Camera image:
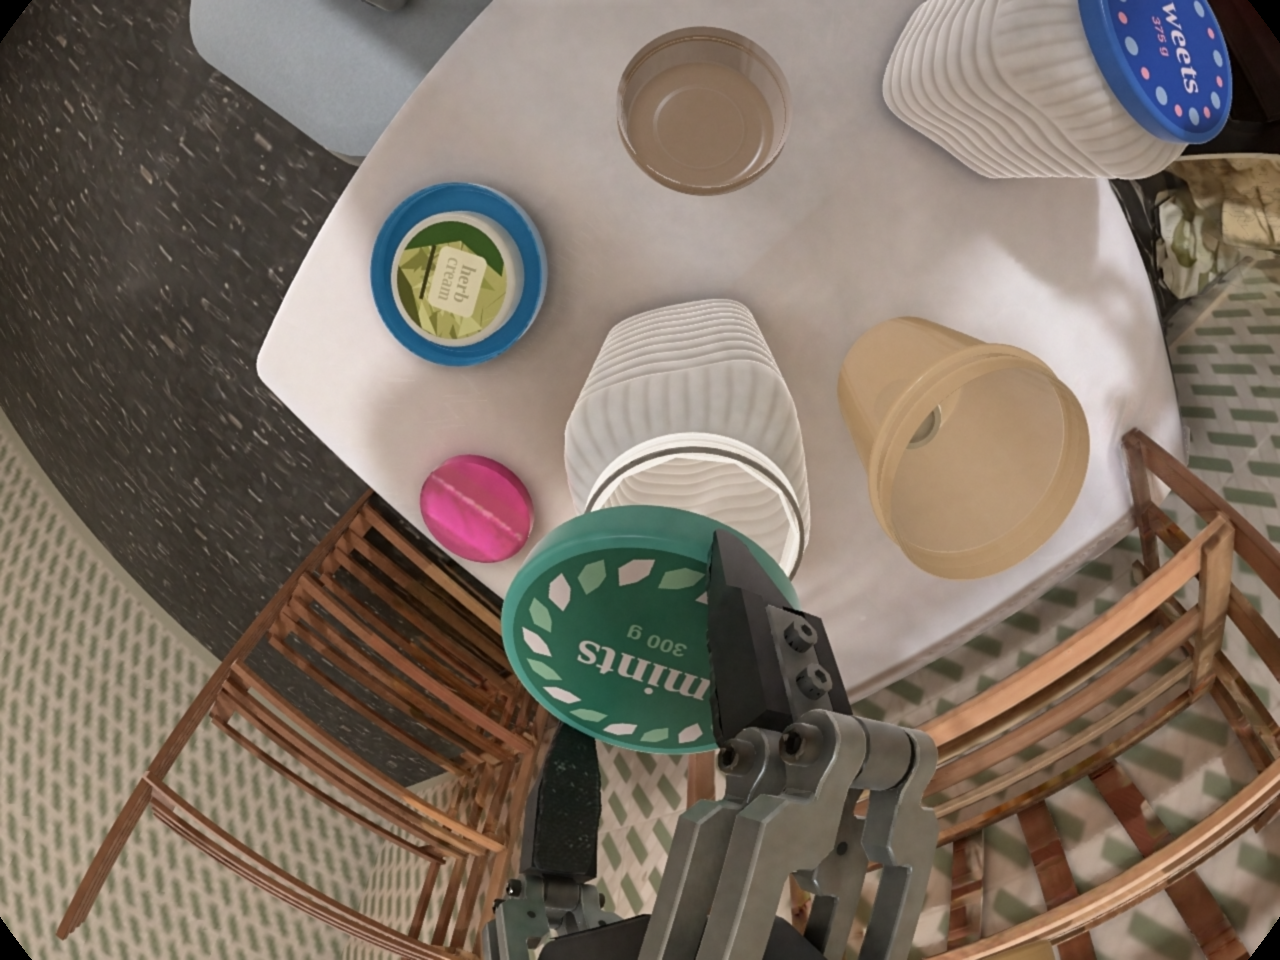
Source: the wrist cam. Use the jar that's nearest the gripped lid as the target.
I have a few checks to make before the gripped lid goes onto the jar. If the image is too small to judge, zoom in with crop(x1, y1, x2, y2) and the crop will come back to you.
crop(370, 320, 930, 880)
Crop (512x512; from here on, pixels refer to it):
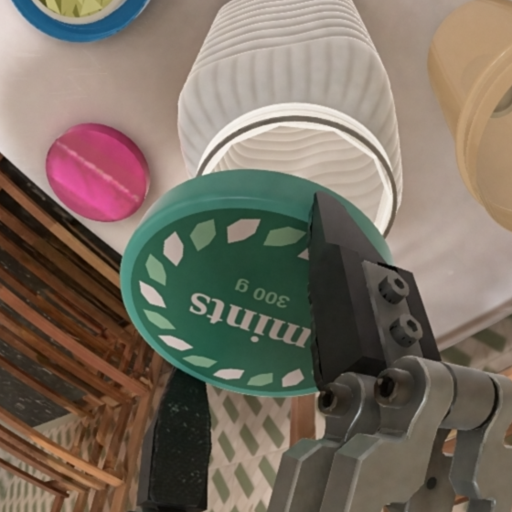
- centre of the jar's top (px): x=294, y=210
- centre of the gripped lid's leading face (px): x=259, y=288
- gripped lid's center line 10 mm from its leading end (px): x=254, y=309
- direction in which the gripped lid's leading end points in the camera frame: [0.18, -0.43, 0.89]
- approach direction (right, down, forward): [0.08, -0.49, 0.87]

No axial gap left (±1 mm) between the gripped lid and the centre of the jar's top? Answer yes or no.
no
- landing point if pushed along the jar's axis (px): x=267, y=199

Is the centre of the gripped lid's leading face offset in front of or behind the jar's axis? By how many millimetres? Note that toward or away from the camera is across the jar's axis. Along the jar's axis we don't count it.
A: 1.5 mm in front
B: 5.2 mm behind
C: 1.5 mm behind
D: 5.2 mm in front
D

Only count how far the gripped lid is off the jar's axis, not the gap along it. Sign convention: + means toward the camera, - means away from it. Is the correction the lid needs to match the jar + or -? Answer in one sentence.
The correction is -.

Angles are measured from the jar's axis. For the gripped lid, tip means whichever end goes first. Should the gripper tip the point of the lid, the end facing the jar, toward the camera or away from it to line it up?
Toward the camera

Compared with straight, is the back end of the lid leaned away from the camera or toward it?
Toward the camera

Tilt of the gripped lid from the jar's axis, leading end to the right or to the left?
right

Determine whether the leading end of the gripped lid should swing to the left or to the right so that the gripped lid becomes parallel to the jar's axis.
left
